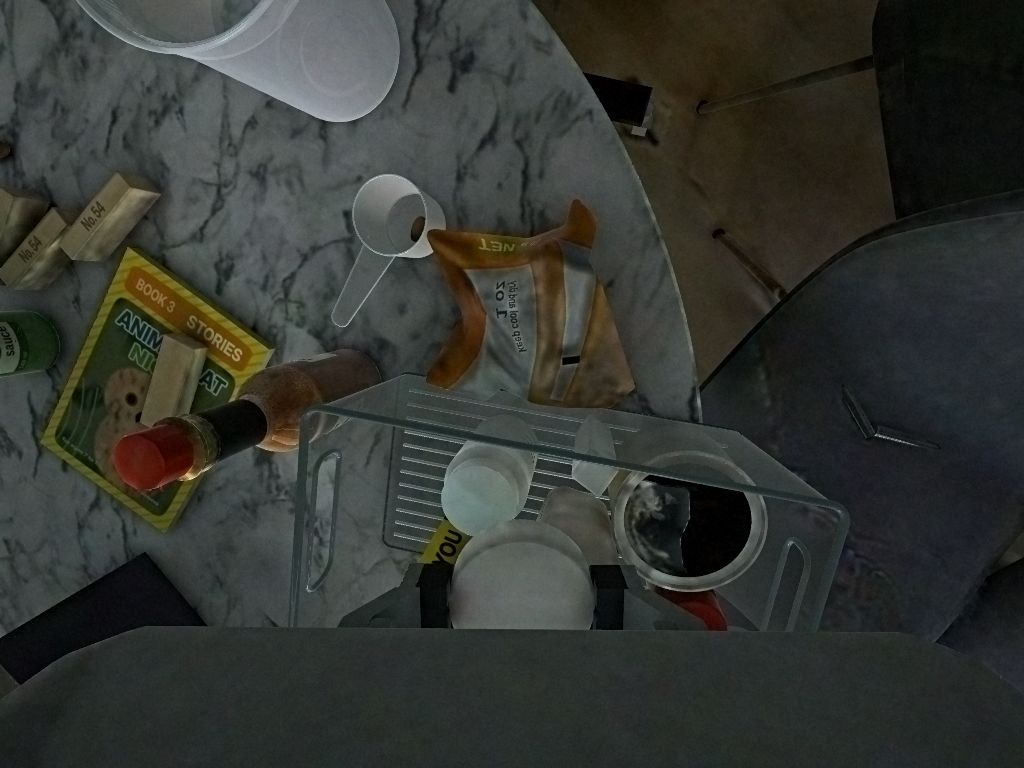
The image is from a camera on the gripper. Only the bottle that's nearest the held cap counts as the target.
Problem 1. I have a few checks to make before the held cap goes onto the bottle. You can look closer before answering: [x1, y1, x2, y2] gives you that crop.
[360, 330, 680, 650]
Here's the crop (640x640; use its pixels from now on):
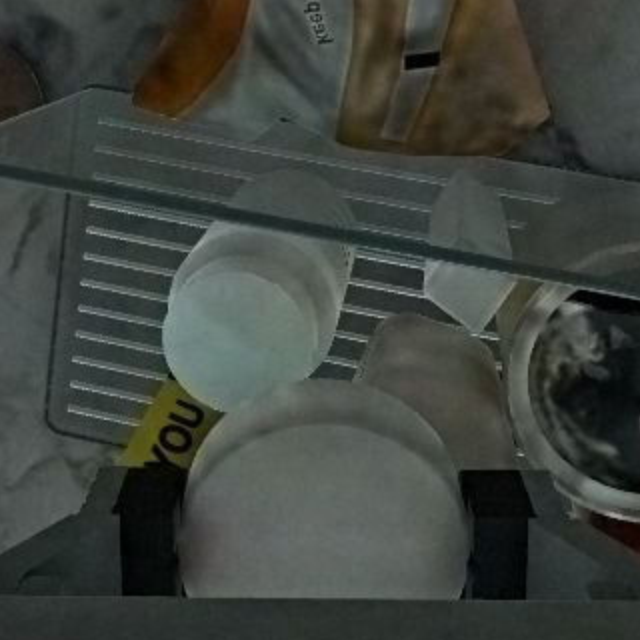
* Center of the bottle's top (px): (236, 343)
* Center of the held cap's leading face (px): (322, 504)
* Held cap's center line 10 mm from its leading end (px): (323, 541)
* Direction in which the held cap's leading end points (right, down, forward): [0.01, -0.20, 0.98]
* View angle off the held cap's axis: 34.0°
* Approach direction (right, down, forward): [0.14, -0.19, 0.97]
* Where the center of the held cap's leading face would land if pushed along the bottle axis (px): (364, 306)
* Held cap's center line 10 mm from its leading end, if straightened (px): (314, 540)
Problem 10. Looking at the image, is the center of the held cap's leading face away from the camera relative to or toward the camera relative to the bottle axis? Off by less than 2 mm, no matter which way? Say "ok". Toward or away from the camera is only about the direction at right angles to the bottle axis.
Toward
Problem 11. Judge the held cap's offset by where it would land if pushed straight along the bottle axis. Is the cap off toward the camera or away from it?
toward
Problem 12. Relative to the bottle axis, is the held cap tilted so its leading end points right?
No
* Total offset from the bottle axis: 36 mm
